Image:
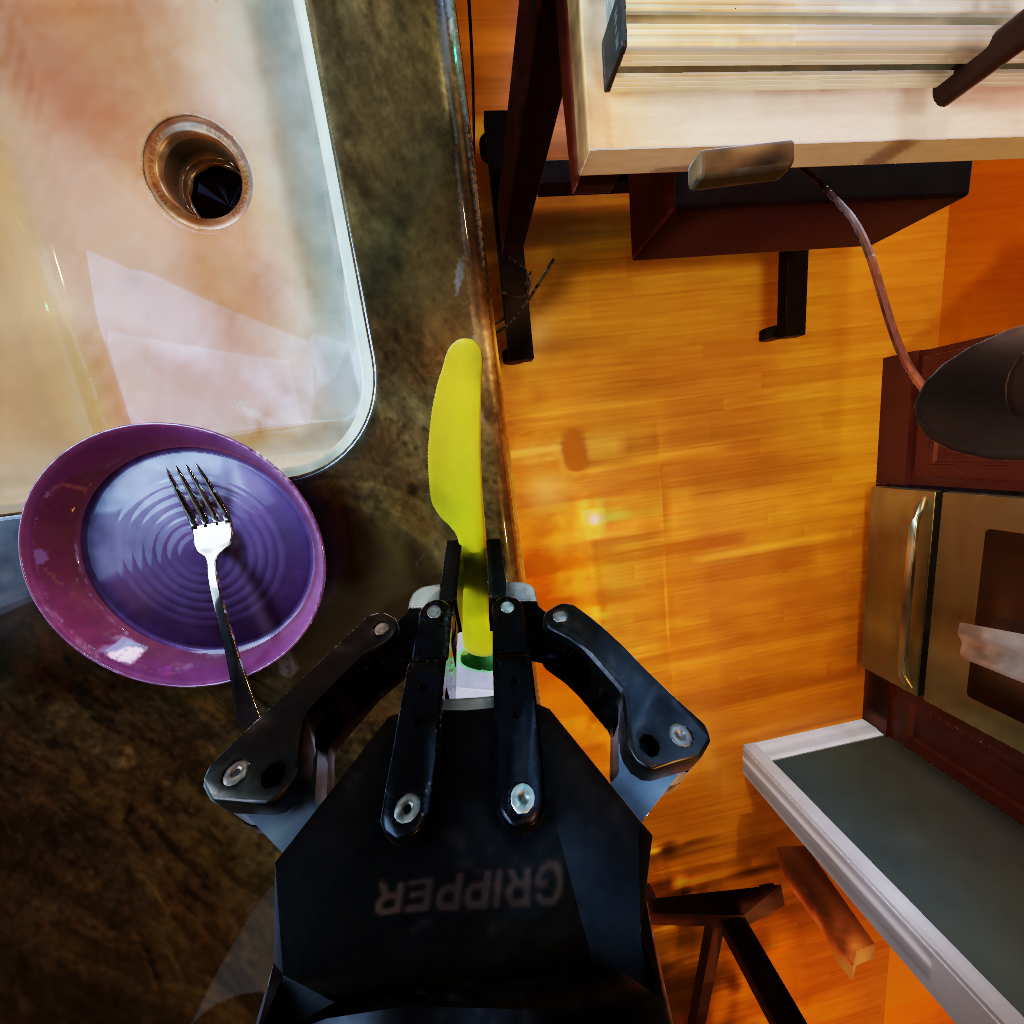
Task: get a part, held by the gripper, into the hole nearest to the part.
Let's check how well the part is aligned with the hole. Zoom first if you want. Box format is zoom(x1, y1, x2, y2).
zoom(410, 530, 590, 710)
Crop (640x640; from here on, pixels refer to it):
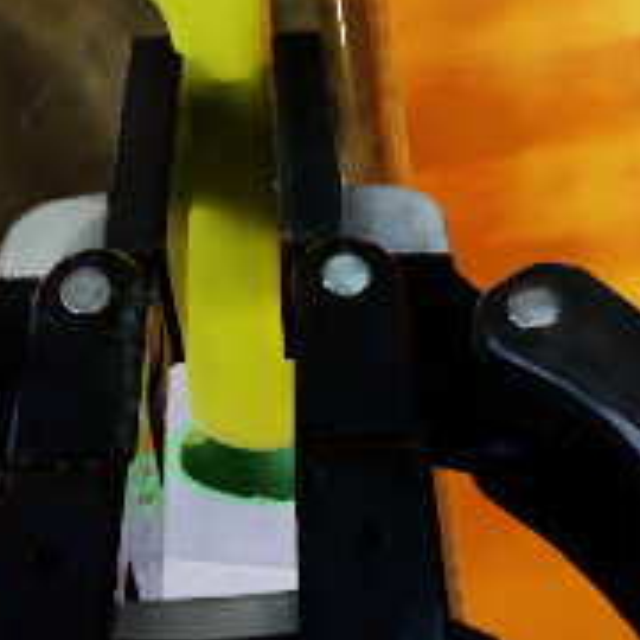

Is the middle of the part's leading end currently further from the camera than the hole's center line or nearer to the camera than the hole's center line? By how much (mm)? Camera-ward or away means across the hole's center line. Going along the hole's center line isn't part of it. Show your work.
Leading end at (260, 441), hole at (261, 459)
Gap along the axis ≈ 10.6 mm
Pushed straight in, it lands at (255, 476)
Its miss has a component of 17.7 px nearer to the camera
Scale that way ≈ 5.27 px/mm
Offset = 17.7 / 5.27 = 3.4 mm
So: 3.4 mm nearer

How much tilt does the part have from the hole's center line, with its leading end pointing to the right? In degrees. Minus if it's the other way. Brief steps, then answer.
Leading end at (260, 441)
50 mm back along its center line: (243, 237)
If it were straight, that would be at (287, 245)
The difference has a component of 45.4 px to the left
At about 6.77 px/mm, that's 45.4 / 6.77 = 6.7 mm
Its rear end leans asin(6.7 / 50) = 8° that way, so its leading end points to the right
So: 8

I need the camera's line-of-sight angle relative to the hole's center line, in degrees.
32

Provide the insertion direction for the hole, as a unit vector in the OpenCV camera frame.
[-0.13, 0.81, 0.57]

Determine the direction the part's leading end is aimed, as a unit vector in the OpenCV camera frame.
[0.00, 0.83, 0.56]
